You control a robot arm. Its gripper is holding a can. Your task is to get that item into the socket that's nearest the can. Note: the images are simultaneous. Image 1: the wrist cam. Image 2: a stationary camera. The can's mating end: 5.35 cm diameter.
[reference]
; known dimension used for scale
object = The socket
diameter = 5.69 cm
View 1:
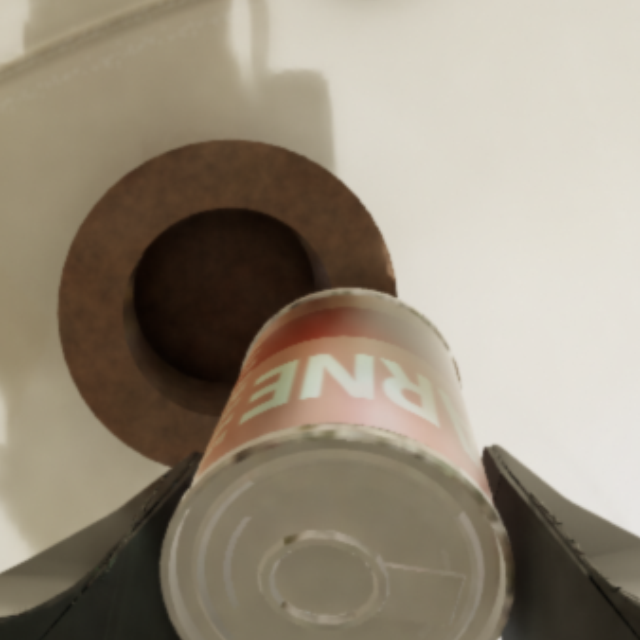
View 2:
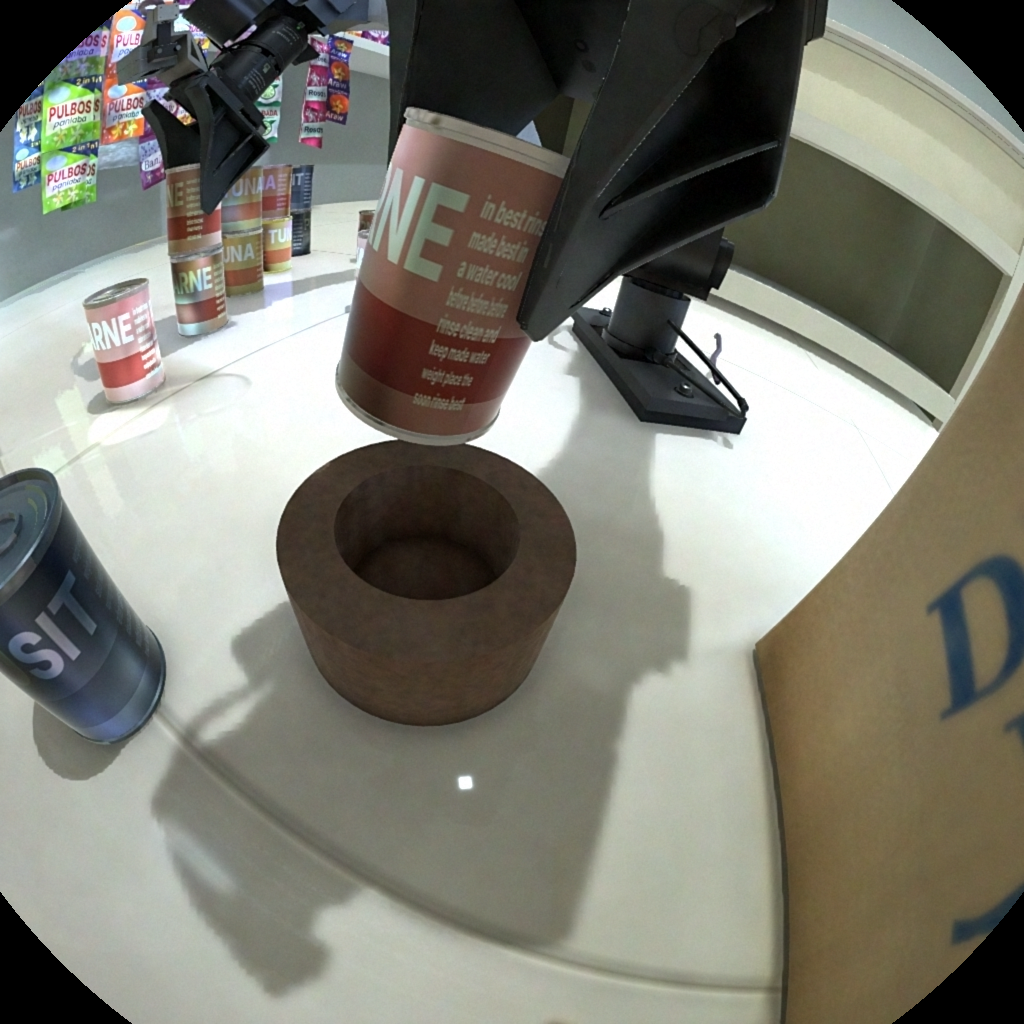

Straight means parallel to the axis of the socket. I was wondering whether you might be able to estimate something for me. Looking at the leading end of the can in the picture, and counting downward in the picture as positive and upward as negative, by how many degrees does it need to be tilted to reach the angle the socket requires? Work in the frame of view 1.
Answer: +4°

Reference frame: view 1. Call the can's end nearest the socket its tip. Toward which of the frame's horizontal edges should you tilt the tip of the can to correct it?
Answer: Toward the bottom edge

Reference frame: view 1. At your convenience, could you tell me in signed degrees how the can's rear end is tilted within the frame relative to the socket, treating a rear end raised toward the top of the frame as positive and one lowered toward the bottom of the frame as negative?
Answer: -4°

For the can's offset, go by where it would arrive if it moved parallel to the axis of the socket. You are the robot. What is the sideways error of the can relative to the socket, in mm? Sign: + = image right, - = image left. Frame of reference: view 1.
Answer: +27 mm

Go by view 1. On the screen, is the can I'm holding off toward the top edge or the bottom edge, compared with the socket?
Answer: bottom

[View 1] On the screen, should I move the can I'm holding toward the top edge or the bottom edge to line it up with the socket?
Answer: top

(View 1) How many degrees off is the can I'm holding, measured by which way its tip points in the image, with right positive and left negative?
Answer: 13°

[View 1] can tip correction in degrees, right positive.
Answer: -13
